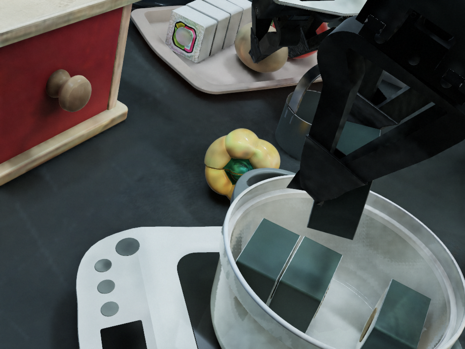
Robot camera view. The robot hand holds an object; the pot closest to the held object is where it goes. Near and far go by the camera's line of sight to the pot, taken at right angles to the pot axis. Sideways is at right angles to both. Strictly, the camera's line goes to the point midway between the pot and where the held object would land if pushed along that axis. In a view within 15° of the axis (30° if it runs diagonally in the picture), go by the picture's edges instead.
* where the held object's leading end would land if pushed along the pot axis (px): (320, 240)
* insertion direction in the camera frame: [-0.24, 0.77, 0.59]
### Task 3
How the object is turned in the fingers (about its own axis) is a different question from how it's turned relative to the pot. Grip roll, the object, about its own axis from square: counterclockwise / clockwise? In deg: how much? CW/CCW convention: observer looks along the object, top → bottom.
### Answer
counterclockwise, 13 degrees
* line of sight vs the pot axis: 51 degrees
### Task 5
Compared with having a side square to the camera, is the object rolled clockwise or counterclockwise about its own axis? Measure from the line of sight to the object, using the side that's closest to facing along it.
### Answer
counterclockwise
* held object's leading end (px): (334, 210)
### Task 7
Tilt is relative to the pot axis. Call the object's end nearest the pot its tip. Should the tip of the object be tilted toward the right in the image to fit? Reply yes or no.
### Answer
no
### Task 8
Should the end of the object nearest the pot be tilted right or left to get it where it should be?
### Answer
left
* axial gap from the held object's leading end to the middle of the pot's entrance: 18.8 mm
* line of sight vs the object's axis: 56 degrees
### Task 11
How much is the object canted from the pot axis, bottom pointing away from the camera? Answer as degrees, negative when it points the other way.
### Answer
-1
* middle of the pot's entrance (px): (346, 255)
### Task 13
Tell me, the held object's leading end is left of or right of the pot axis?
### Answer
left
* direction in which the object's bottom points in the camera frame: [-0.16, 0.82, 0.55]
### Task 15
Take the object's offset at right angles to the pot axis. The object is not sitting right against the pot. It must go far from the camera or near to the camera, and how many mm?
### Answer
Near to the camera, by 1.9 mm.
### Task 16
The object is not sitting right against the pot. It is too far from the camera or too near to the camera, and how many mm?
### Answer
Too far from the camera, by 1.9 mm.
